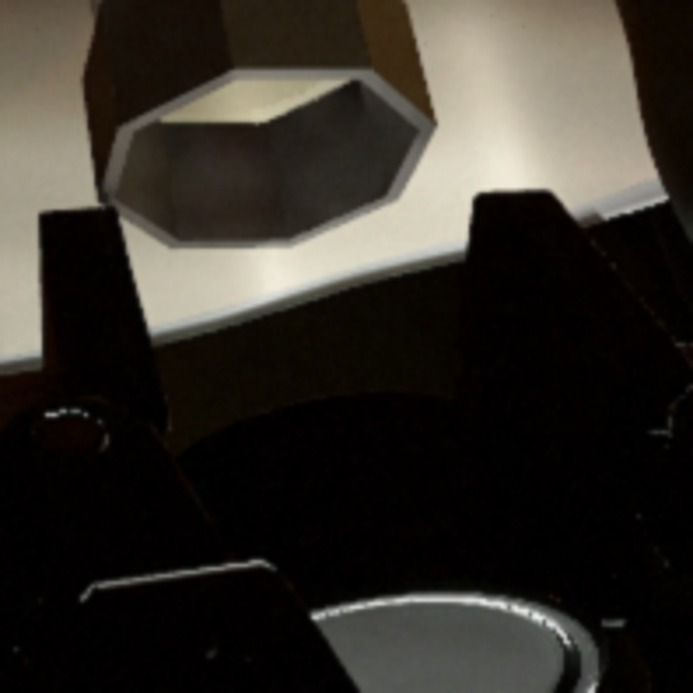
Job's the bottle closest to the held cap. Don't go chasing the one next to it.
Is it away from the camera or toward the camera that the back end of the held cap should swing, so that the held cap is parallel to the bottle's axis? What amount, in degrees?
Away, 8.3°
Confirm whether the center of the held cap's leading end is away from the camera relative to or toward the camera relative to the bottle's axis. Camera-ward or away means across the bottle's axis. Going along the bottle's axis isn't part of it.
Away
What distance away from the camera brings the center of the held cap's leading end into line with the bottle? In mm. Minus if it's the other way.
-7.3
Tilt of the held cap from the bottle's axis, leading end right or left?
Left
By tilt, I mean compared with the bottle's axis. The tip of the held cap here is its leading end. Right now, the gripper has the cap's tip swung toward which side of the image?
Left
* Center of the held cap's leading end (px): [333, 509]
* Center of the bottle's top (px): [265, 164]
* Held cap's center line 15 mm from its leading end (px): [370, 676]
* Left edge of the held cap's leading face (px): [122, 547]
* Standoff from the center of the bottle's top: 29.8 mm
